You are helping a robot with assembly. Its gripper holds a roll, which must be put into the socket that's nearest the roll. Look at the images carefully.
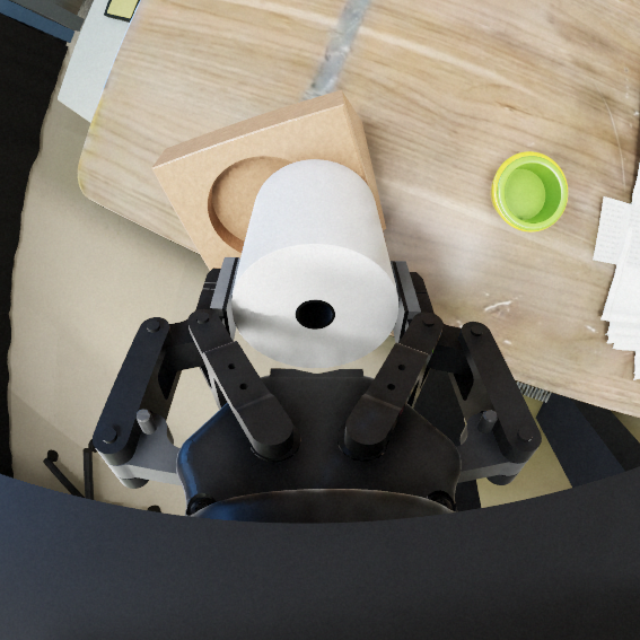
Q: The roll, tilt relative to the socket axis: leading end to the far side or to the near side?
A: Far side
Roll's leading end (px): [315, 216]
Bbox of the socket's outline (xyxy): [207, 156, 327, 259]
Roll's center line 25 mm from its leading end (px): [315, 240]
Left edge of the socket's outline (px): [207, 206]
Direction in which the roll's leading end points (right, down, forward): [-0.10, -0.52, 0.85]
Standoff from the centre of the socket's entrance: 0.0049 m
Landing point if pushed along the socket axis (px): [315, 211]
